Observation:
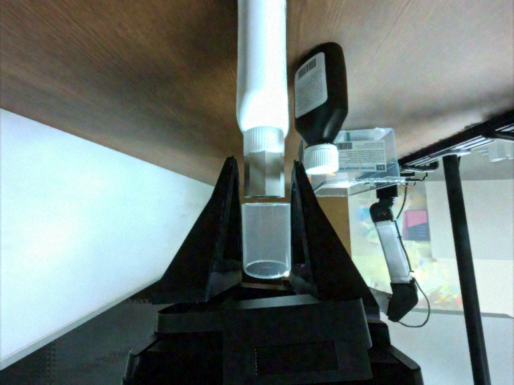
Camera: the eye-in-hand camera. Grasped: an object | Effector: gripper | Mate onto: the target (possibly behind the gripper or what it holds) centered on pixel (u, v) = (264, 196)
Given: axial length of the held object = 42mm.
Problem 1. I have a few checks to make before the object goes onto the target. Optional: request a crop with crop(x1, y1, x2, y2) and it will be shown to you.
crop(190, 180, 320, 310)
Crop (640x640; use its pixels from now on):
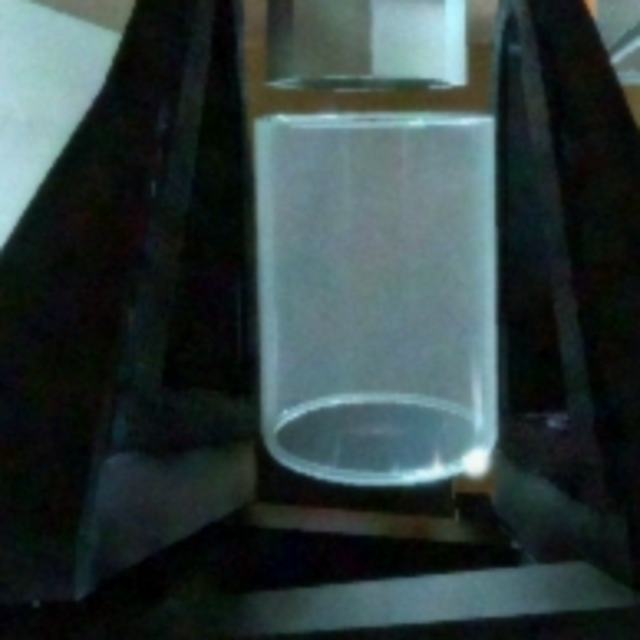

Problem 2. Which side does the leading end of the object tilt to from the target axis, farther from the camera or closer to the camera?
Closer
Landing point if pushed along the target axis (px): [373, 85]
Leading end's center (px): [373, 115]

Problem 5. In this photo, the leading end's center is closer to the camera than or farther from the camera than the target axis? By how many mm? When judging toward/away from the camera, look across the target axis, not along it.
Unclear from this view: somewhere between 4 mm closer and 20 mm farther. A closer look or another angle would help.
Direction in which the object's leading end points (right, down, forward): [-0.02, -1.00, 0.03]
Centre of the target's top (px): [366, 84]
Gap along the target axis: 4 mm
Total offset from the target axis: 2 mm
